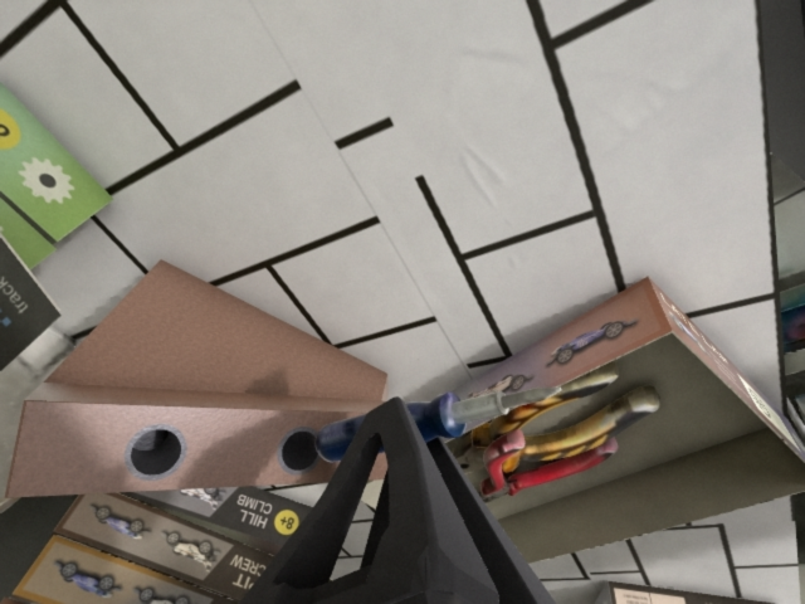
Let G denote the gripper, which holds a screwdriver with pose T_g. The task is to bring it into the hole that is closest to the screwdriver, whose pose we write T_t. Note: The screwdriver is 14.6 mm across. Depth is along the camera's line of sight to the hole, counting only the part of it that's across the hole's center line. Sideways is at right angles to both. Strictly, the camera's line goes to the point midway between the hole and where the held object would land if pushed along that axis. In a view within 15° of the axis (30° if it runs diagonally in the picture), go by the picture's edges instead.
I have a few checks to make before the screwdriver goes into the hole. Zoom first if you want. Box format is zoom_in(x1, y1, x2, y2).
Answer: zoom_in(250, 360, 380, 490)
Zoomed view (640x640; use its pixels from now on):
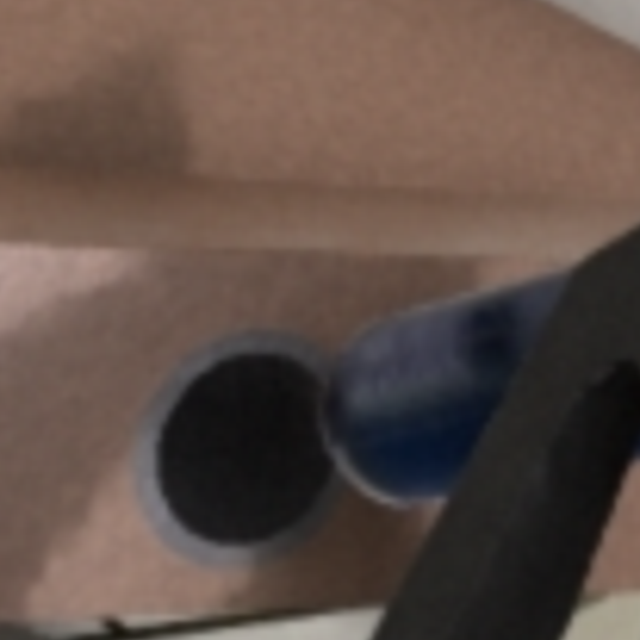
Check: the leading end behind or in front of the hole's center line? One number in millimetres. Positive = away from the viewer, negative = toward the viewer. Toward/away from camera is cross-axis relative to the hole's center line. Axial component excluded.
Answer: 0.3
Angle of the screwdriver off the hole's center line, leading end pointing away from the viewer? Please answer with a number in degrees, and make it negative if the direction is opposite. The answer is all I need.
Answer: -5
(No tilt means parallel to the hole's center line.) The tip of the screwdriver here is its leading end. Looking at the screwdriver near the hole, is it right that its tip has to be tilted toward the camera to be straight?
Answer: No
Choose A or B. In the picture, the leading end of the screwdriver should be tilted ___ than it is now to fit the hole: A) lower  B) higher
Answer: B
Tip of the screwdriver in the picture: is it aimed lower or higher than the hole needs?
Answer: lower
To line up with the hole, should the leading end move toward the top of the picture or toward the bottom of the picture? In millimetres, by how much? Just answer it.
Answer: Down, 6.6 mm
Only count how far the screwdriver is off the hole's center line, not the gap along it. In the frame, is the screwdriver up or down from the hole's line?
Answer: It's up from the line in the frame.
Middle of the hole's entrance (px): [249, 448]
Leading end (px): [365, 418]
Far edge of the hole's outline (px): [322, 490]
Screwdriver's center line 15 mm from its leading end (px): [490, 388]
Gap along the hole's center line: 15.6 mm
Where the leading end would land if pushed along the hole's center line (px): [293, 379]
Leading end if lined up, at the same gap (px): [318, 492]
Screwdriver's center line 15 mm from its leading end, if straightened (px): [444, 460]
